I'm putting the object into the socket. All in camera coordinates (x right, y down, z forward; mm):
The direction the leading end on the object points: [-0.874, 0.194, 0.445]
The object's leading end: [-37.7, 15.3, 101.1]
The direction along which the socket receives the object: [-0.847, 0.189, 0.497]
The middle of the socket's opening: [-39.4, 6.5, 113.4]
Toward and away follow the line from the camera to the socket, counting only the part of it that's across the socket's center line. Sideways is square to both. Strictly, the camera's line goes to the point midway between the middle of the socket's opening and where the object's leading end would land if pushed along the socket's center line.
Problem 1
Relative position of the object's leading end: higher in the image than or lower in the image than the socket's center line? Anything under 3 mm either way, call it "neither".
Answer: lower
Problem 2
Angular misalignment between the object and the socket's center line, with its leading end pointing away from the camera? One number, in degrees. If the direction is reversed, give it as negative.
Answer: -3.4
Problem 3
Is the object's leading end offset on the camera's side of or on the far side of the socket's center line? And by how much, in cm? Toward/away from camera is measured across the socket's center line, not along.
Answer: 1.1 cm to the camera's side
